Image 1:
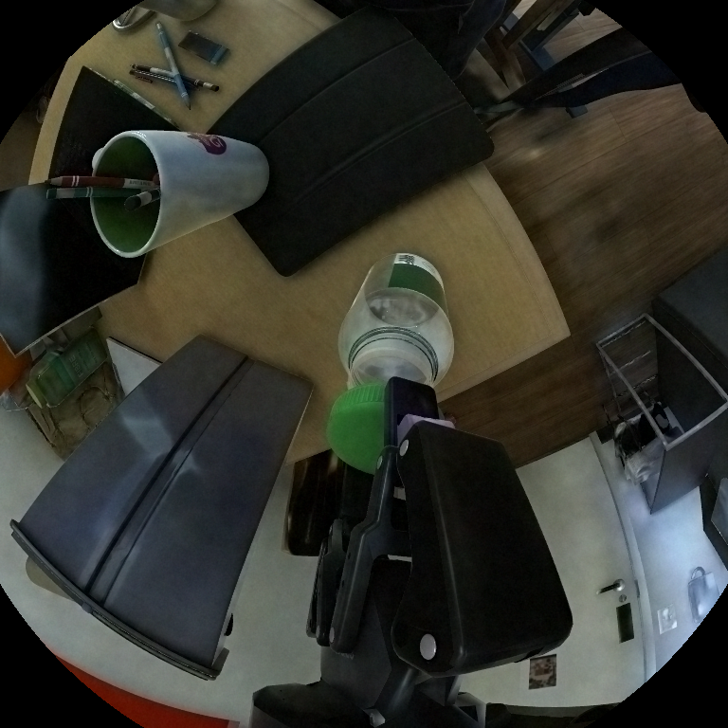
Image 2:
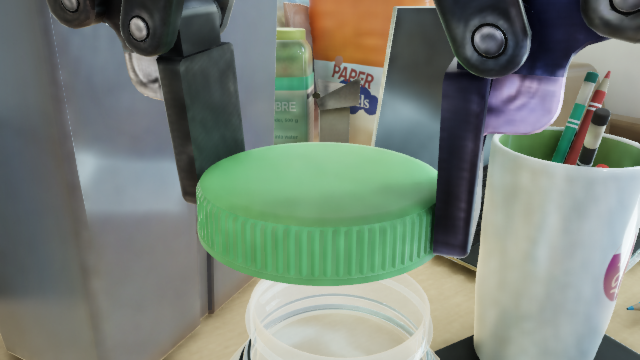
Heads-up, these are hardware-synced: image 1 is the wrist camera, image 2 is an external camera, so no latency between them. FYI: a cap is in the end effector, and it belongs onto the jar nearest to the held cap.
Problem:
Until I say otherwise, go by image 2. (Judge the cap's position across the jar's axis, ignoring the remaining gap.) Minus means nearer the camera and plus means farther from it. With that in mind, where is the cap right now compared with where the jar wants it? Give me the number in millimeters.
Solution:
-1.5 mm
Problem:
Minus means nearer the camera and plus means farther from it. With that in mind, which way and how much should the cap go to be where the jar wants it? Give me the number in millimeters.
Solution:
+1.5 mm
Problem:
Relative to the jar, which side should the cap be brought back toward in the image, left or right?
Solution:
Right
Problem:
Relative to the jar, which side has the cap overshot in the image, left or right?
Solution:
Left
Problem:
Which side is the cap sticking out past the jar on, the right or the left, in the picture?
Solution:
left
